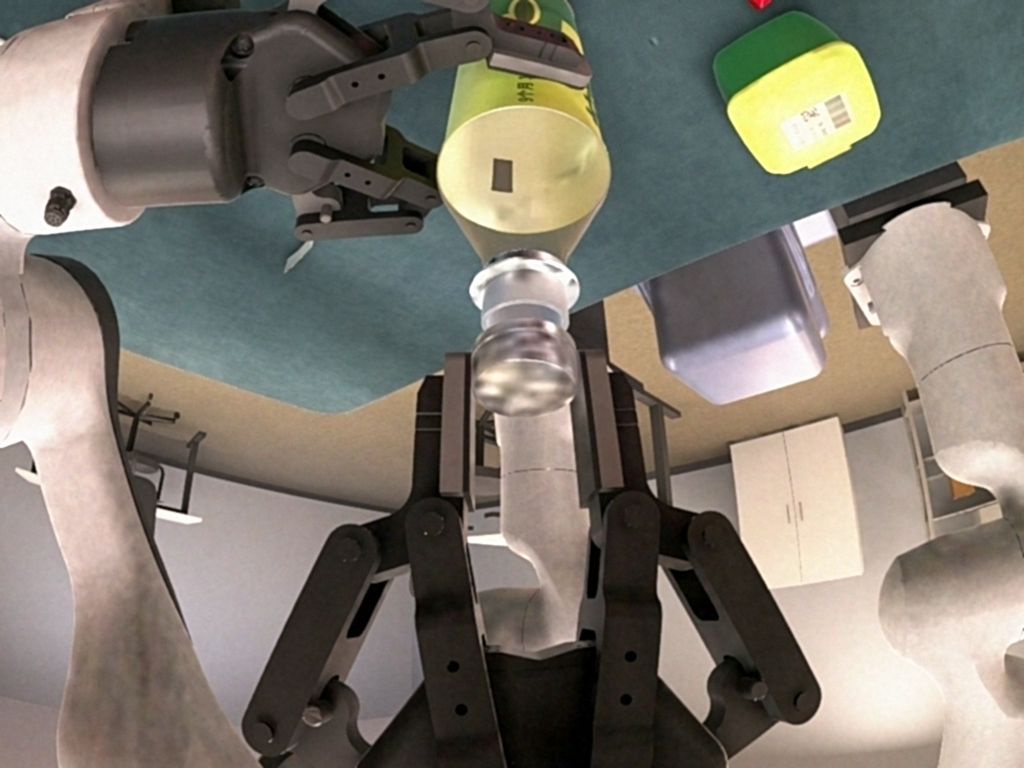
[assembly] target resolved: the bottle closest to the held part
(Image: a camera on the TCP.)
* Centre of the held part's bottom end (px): (523, 353)
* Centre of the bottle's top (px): (525, 325)
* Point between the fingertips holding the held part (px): (524, 388)
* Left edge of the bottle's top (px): (480, 326)
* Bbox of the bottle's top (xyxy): [481, 301, 568, 346]
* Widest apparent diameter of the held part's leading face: 104 px
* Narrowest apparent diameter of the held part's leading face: 67 px
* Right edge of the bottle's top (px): (569, 324)
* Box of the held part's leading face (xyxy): [471, 317, 575, 384]
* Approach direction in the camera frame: [0.00, -0.92, 0.40]
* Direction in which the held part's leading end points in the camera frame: [-0.03, -0.81, 0.59]
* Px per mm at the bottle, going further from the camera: 1.8
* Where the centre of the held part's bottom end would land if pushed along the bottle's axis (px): (523, 320)
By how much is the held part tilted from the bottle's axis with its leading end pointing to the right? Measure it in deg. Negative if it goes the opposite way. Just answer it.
-2
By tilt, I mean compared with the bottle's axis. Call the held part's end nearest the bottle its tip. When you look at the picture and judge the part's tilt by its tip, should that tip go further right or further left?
The tip should go further right.
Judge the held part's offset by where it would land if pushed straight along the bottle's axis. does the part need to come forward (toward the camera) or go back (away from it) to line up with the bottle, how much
back, 2.5 mm
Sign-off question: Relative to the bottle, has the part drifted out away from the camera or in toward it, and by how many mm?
In toward the camera, 2.5 mm
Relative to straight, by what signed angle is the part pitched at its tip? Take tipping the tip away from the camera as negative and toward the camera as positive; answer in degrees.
-12°
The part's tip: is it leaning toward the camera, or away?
away
